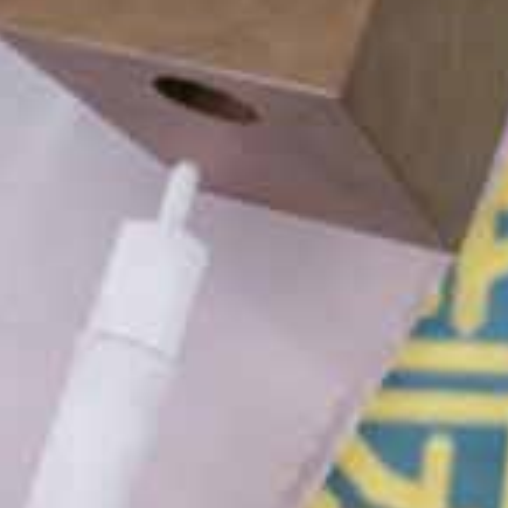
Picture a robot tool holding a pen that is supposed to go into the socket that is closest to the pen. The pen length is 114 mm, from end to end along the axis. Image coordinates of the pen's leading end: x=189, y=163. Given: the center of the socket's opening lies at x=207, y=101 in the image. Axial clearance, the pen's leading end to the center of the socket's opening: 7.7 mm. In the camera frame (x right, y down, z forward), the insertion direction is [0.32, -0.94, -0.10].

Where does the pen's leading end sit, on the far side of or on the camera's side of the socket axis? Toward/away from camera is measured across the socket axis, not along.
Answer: camera's side
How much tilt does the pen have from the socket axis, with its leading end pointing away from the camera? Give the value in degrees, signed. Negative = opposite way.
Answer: +9
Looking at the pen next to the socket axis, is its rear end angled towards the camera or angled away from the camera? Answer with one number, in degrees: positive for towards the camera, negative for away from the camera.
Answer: +9
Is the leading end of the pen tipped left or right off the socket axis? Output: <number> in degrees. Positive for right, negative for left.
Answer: 0
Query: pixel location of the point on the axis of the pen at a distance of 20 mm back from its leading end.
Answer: x=131, y=343
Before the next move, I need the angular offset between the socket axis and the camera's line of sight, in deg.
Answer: 77
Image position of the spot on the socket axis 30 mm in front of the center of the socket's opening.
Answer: x=119, y=366
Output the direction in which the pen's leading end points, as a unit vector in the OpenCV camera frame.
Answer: [0.31, -0.95, 0.05]
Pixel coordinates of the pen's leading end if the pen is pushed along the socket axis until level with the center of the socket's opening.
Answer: x=213, y=91
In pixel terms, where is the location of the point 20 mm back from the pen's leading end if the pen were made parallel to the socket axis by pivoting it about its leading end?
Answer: x=128, y=346
